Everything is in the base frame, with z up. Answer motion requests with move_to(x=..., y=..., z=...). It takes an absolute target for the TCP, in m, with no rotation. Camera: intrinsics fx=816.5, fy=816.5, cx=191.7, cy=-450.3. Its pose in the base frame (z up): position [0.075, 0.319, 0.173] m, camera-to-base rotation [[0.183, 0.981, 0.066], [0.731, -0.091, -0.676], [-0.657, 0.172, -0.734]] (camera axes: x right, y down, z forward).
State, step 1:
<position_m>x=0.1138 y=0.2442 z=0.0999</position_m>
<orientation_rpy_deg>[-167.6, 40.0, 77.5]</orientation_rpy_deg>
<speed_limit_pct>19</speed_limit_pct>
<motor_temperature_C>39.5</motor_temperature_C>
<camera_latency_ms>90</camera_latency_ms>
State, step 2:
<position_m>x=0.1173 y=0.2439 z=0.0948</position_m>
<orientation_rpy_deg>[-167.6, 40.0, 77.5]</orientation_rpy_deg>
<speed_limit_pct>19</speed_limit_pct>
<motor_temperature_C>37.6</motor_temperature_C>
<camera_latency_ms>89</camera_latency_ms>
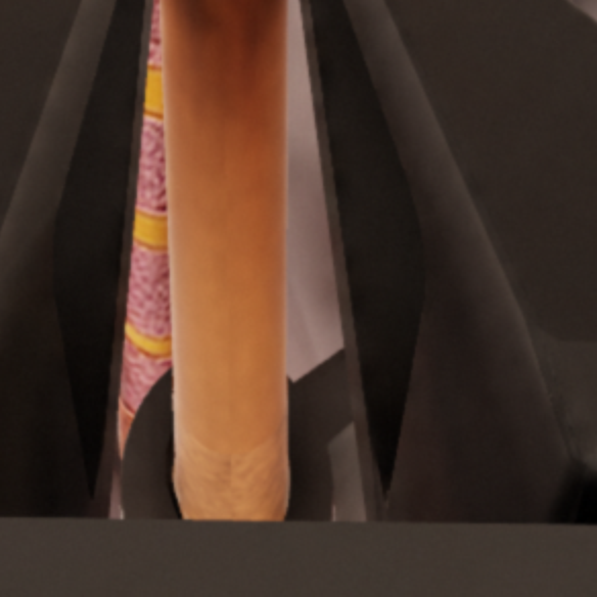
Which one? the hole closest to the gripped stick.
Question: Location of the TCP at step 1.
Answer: x=0.1138 y=0.2442 z=0.0999
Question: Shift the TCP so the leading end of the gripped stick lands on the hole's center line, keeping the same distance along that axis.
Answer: move_to(x=0.1169, y=0.2420, z=0.0937)
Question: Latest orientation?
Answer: [-167.6, 40.0, 77.5]
